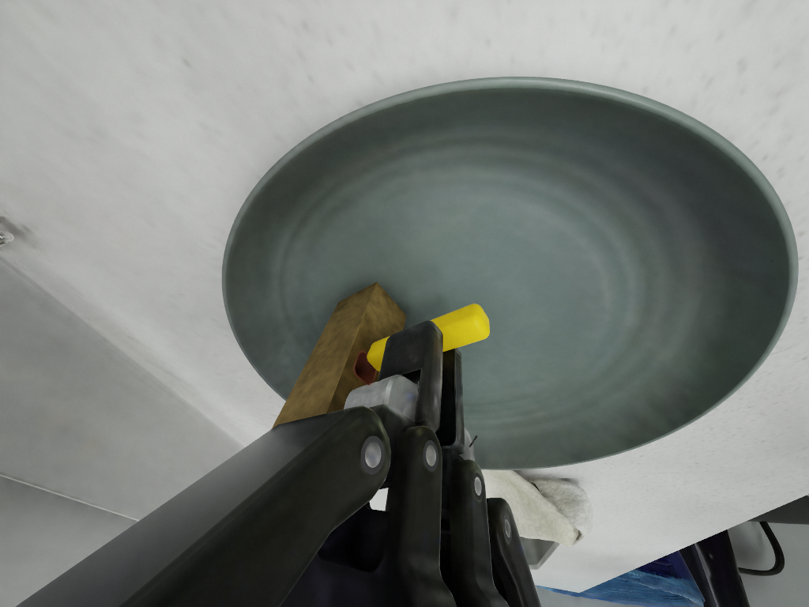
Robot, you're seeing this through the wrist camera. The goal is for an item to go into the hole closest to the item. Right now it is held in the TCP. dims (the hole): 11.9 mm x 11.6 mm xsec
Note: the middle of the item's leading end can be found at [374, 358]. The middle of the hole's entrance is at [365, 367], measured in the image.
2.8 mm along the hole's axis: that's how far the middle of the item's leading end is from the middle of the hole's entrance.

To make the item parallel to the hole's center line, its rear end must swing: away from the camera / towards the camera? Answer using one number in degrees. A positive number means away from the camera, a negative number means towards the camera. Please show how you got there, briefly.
If it were straight, the item would be seen about 52° from end-on
It's seen about 51° from end-on
Its rear end leans 52 - 51 = 1° towards the camera, so its leading end points away from the camera
Final answer: 1

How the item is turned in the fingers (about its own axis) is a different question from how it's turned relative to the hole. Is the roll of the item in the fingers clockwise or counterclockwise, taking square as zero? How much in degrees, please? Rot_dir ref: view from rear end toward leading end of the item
clockwise, 8°

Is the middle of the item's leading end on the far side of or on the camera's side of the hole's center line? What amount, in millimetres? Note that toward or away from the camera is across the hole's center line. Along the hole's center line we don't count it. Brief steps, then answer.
Leading end at [374, 358], hole at [365, 367]
Gap along the axis ≈ 2.8 mm
Pushed straight in, it lands at [369, 359]
Its miss has a component of 5.8 px away from the camera
Scale that way ≈ 1.46 px/mm
Offset = 5.8 / 1.46 = 4.0 mm
Final answer: far side, 4.0 mm

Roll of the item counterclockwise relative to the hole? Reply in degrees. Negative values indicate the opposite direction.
-5
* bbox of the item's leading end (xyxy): [363, 342, 384, 374]
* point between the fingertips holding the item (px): [425, 342]
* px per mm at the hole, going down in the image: 2.3
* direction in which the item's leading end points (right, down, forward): [-0.80, 0.36, 0.48]
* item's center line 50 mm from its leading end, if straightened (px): [478, 320]
